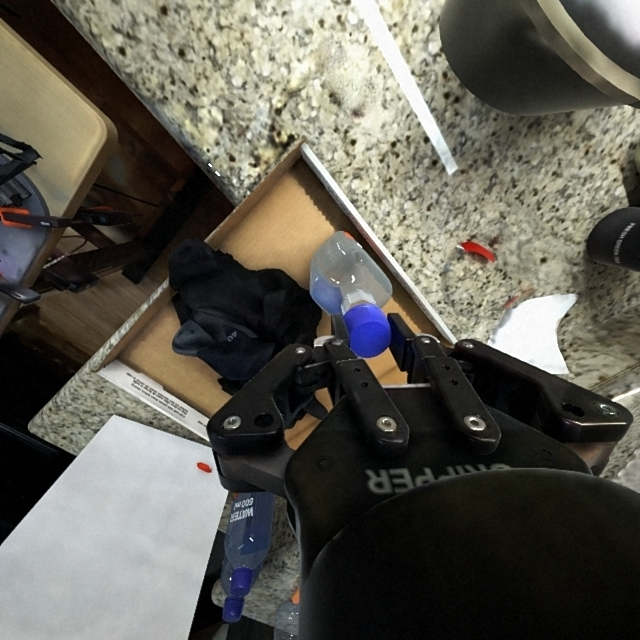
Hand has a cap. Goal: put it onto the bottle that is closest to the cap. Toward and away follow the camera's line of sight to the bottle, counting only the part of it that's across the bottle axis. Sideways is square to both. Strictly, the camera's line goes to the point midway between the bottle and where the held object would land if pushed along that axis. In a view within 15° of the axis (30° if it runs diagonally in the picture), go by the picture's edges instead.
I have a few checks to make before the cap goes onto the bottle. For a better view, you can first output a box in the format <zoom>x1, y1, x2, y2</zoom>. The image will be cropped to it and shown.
<zoom>310, 280, 410, 380</zoom>
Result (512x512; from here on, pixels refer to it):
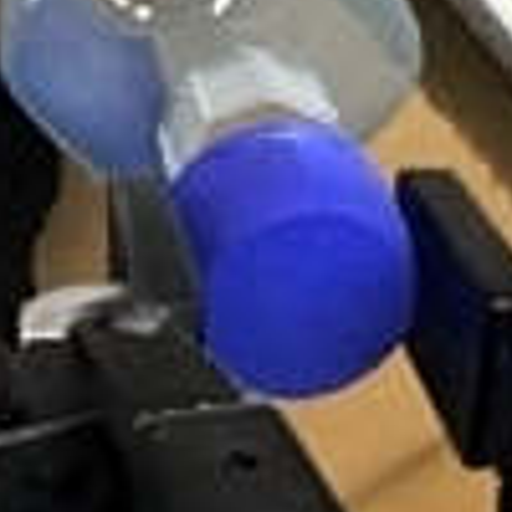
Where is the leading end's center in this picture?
(271, 231)
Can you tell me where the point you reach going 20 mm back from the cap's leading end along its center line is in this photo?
(304, 302)
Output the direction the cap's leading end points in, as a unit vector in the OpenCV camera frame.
[-0.04, -0.40, 0.91]
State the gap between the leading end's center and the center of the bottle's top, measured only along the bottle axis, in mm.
10.6 mm
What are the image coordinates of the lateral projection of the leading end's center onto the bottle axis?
(278, 210)
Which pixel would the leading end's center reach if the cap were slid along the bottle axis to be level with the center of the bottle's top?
(258, 197)
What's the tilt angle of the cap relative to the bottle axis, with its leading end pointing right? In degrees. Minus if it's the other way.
-1.1
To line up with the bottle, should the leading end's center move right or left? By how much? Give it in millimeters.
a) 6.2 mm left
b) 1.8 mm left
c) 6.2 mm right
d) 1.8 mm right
d
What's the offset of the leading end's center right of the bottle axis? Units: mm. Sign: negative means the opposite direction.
-1.8
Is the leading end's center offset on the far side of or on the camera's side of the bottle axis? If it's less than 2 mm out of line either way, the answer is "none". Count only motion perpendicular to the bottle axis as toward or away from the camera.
far side
